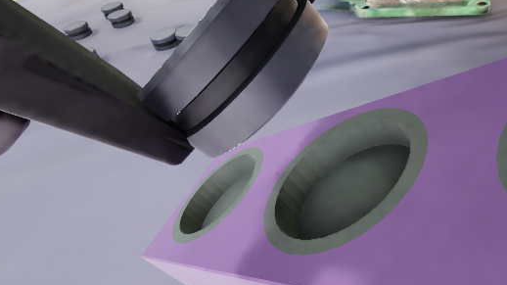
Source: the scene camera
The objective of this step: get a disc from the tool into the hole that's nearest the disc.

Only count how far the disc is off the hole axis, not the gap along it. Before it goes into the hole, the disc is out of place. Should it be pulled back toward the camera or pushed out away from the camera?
Pushed out
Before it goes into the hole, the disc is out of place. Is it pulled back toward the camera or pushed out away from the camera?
Pulled back
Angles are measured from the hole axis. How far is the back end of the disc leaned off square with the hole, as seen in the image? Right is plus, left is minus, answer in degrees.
-6°
